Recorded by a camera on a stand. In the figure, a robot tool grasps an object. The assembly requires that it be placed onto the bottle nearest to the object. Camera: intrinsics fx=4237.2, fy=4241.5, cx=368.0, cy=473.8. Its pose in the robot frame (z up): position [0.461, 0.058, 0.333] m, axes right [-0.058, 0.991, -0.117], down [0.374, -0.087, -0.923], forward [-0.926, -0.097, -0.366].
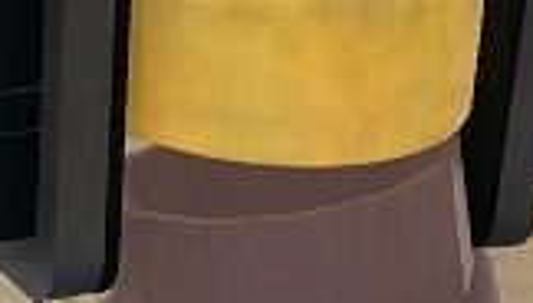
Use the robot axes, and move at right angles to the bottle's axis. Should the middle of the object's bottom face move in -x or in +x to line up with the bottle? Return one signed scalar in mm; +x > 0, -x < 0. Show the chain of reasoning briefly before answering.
Move right ≈ 0.8 mm, along [-0.12, 0.99, 0.00]
Move away from the camera ≈ -3.0 mm, along [-0.99, -0.12, 0.00]
x: 0.8 × -0.12 + -3.0 × -0.99 = 2.9 mm
=> +2.9

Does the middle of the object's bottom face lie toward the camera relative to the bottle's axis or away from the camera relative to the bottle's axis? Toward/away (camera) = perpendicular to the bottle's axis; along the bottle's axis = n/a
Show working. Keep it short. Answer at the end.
Lower end at (258, 81), bottle at (278, 163)
Gap along the axis ≈ 7.4 mm
Pushed straight on, it lands at (268, 155)
Its miss has a component of 9.4 px away from the camera
Scale that way ≈ 3.1 px/mm
Offset = 9.4 / 3.1 = 3.0 mm
=> Away

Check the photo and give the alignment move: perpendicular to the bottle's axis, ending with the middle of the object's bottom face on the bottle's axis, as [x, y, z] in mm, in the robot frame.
[2.9, 1.2, 0.0]

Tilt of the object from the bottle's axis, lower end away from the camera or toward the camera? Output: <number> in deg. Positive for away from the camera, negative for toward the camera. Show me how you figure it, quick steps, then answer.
If it were straight, the object would be seen about 74° from end-on
It's seen about 68° from end-on
Its top leans 74 - 68 = 6° toward the camera, so its lower end points away from the camera
=> +6

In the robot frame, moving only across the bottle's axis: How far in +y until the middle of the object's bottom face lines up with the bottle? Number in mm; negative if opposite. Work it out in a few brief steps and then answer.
Move right ≈ 0.8 mm, along [-0.12, 0.99, 0.00]
Move away from the camera ≈ -3.0 mm, along [-0.99, -0.12, 0.00]
y: 0.8 × 0.99 + -3.0 × -0.12 = 1.2 mm
=> +1.2

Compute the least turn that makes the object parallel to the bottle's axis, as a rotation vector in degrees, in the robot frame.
[14, -5, 0]

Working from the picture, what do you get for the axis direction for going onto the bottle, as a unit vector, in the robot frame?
[0.00, 0.00, -1.00]

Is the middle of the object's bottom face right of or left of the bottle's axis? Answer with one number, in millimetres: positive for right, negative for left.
-0.8
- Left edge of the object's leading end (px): (45, 64)
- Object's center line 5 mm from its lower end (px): (264, 32)
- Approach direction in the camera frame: [0.12, 0.92, 0.37]
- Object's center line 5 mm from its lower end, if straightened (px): (252, 30)
